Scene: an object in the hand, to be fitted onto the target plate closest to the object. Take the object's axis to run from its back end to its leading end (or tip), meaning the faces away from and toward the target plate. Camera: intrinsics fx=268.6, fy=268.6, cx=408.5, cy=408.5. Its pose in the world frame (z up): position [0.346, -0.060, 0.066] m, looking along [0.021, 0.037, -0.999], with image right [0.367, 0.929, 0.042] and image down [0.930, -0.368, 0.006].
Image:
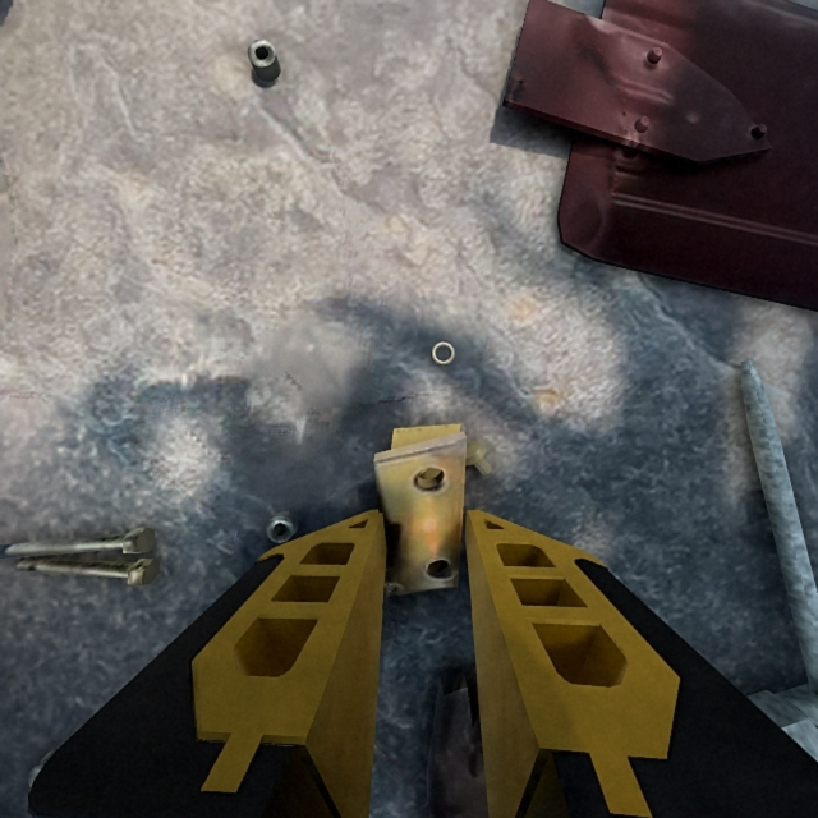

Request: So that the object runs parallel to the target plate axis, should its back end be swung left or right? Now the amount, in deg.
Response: Right, 5°

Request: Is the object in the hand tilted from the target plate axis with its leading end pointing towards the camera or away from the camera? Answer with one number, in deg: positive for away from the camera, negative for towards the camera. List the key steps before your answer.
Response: If it were straight, the object would be seen about 24° from end-on
It's seen about 48° from end-on
Its back end leans 48 - 24 = 24° away from the camera, so its leading end points towards the camera
Answer: -24

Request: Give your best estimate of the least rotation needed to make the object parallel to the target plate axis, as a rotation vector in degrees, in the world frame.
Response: [-10, -23, 0]

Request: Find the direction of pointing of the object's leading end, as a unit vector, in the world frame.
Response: [-0.38, 0.17, -0.91]
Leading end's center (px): (419, 521)
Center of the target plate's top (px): (416, 506)
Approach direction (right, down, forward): [-0.04, -0.01, 1.00]
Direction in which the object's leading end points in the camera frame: [-0.02, -0.42, 0.91]
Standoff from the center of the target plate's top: 15.3 mm
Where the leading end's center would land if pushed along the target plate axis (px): (416, 505)
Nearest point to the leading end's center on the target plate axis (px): (420, 522)
